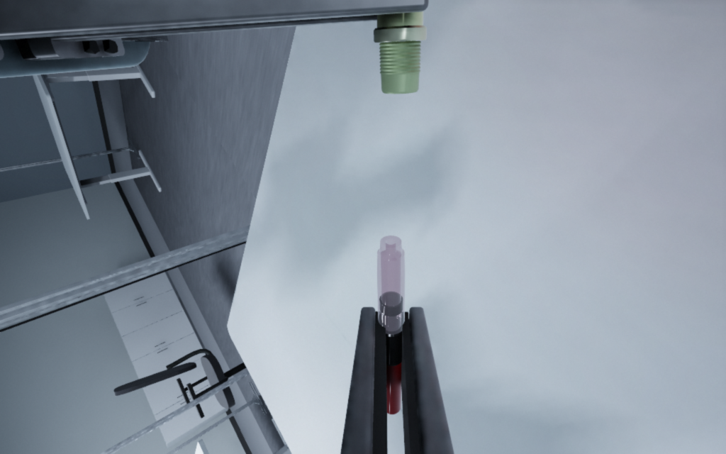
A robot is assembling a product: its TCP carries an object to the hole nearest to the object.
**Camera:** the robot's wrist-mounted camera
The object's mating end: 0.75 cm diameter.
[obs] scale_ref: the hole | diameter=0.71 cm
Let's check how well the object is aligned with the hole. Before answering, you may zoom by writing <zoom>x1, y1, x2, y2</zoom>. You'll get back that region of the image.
<zoom>190, 0, 580, 390</zoom>
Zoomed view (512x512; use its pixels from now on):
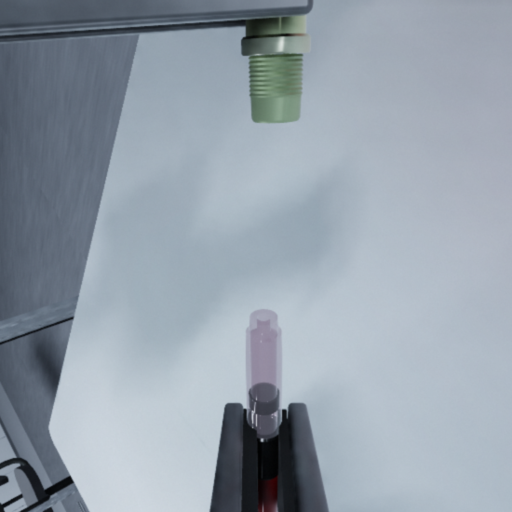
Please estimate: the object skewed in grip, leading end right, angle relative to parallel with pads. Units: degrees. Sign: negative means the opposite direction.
0
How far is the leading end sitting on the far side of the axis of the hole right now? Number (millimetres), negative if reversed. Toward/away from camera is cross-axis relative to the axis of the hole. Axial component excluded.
-6.8
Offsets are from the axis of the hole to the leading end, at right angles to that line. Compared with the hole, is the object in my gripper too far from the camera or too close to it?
It's too close to the camera.
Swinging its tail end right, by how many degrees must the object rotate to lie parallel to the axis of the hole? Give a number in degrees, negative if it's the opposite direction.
0
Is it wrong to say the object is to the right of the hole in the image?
Yes
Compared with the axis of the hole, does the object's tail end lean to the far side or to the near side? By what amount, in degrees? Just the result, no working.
6° to the far side
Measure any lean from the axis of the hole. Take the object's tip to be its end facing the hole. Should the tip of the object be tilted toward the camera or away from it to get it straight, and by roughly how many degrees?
Away from the camera, 6°
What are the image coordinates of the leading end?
[263, 316]
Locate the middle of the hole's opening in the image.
[275, 120]
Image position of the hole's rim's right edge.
[297, 119]
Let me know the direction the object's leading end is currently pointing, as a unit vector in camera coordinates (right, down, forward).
[-0.05, -0.84, -0.53]
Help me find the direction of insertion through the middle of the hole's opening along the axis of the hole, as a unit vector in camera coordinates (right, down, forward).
[-0.04, -0.90, -0.43]
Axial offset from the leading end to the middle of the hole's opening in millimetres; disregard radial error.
34.9 mm
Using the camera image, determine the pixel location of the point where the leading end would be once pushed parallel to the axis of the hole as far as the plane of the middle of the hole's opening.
[261, 125]
